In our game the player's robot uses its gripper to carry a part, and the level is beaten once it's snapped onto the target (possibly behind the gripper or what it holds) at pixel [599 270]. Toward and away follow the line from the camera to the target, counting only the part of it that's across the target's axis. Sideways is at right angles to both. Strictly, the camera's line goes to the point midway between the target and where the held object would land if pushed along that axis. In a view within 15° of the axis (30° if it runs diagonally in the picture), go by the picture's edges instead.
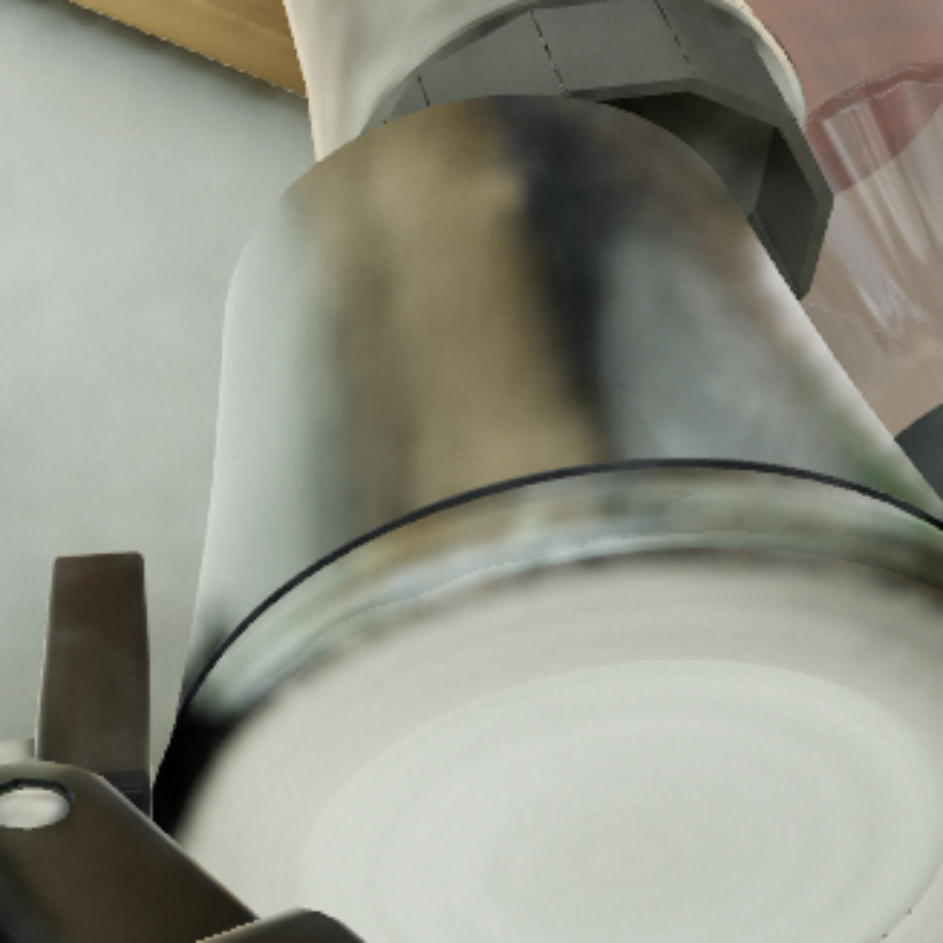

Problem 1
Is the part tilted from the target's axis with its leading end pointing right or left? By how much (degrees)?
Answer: Right, 4°

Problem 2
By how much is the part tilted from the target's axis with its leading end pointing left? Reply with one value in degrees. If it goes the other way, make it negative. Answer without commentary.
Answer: -4

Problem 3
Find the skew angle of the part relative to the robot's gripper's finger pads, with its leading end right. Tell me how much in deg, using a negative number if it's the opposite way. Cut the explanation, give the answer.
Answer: 0

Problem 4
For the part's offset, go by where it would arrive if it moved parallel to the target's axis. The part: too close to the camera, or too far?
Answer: Too close

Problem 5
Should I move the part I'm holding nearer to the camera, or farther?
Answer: I should move it farther.

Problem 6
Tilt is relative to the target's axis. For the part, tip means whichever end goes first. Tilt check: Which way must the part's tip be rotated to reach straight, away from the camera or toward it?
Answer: The tip must be rotated 5° toward the camera.

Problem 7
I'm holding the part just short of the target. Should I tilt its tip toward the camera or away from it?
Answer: Toward the camera.

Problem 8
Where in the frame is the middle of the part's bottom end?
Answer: [484, 314]

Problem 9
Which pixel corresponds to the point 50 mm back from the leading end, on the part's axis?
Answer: [587, 744]

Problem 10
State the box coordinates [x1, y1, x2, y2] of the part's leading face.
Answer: [223, 91, 751, 502]

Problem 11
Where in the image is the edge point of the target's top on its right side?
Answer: [830, 180]

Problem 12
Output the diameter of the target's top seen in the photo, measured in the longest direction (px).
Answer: 476 px

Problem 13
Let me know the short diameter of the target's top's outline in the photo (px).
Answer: 324 px

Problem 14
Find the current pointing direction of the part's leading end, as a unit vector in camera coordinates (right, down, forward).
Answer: [-0.02, -0.69, 0.72]

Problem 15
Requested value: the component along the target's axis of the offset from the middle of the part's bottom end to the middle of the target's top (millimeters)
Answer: 5.5 mm

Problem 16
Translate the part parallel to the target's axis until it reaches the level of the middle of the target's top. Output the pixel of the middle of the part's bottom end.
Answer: [470, 275]
